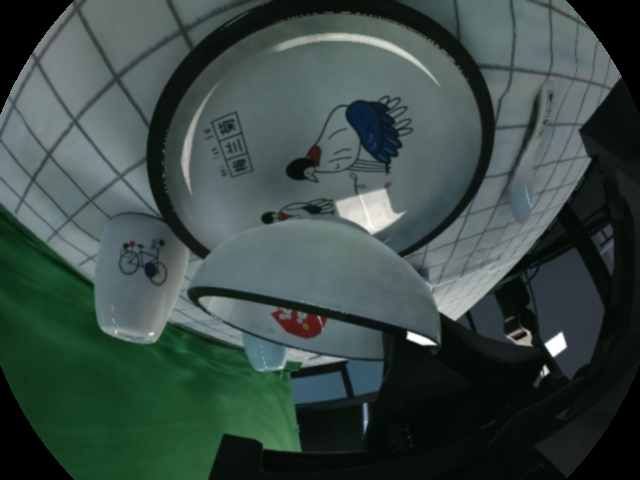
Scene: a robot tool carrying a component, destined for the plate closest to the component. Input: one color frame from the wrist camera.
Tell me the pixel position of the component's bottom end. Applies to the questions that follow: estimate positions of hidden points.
(330, 243)
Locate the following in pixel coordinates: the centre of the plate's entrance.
(335, 202)
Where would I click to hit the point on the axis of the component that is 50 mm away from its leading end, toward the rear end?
(308, 335)
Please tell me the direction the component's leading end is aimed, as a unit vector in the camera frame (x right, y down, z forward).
[0.22, -0.82, 0.53]
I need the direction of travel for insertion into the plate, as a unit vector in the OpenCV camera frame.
[-0.16, -0.80, 0.58]
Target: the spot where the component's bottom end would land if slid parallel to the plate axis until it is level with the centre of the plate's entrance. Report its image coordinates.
(326, 224)
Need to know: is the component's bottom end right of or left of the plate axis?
left
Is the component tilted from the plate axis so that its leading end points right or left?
right
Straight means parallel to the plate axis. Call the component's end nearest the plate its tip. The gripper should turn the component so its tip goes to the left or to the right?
So the tip goes to the left.
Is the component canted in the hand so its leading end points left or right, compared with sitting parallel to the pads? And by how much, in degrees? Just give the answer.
right, 12°
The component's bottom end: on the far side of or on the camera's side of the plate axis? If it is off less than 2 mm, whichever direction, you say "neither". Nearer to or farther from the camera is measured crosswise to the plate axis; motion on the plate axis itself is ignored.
far side
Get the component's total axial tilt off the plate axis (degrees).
22°
